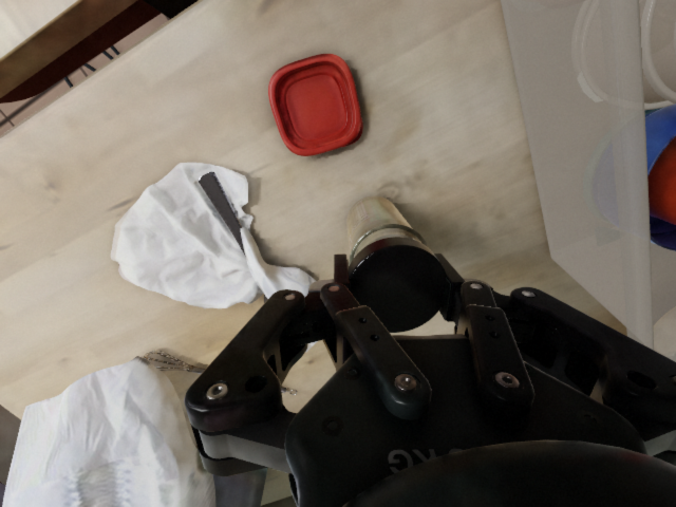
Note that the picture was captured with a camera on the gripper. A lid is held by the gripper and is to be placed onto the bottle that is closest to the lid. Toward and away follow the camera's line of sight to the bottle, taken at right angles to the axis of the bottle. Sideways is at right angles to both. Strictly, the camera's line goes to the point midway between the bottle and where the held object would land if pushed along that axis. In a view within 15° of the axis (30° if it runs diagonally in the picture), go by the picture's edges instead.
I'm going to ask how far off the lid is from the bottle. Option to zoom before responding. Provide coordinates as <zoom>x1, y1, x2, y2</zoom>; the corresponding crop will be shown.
<zoom>300, 180, 490, 370</zoom>
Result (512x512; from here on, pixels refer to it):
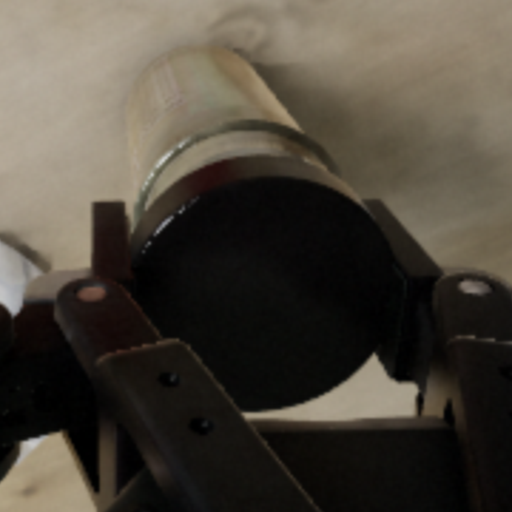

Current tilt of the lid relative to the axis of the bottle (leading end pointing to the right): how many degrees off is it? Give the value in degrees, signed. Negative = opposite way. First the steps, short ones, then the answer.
Leading end at (250, 273)
10 mm back along its center line: (260, 300)
If it were straight, that would be at (260, 299)
The difference has a component of 0.4 px to the left
At about 5.52 px/mm, that's 0.4 / 5.52 = 0.1 mm
Its tail end leans asin(0.1 / 10) = 1° that way, so its leading end points to the right
So: 1

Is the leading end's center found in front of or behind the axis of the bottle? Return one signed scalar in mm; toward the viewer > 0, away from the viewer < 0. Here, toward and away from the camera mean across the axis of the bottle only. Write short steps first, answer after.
Leading end at (250, 273), bottle at (248, 243)
Gap along the axis ≈ 20.4 mm
Pushed straight on, it lands at (233, 229)
Its miss has a component of 18.6 px toward the viewer
Scale that way ≈ 4.05 px/mm
Offset = 18.6 / 4.05 = 4.6 mm
So: 4.6

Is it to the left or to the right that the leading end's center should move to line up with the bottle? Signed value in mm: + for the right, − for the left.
2.0

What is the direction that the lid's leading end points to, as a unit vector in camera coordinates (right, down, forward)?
[-0.01, -0.40, 0.92]
